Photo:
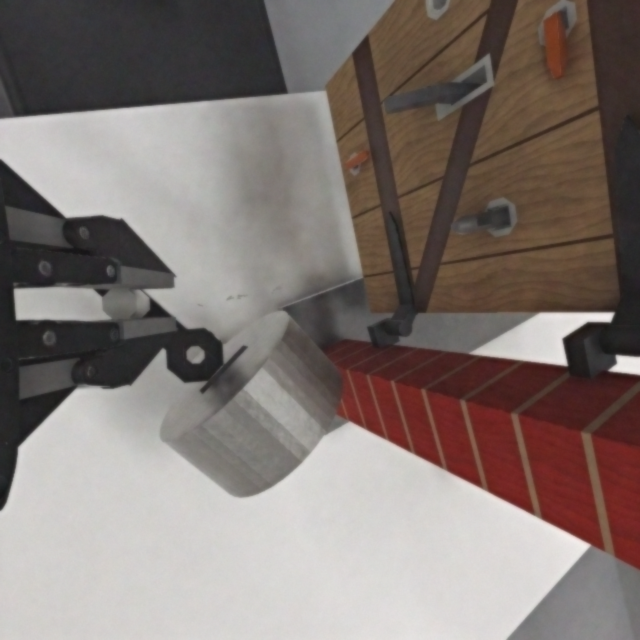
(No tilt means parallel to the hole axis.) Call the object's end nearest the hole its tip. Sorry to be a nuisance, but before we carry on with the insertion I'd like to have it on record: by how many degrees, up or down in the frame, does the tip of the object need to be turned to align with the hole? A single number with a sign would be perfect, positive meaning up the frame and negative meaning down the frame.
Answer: -2°
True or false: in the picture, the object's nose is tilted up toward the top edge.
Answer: True
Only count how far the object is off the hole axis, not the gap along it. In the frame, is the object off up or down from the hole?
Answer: down
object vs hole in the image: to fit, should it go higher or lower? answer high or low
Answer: high
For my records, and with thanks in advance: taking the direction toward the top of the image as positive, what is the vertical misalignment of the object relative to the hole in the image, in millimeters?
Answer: -3.9 mm
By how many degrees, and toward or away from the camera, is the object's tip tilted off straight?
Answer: 9 degrees, toward the camera.
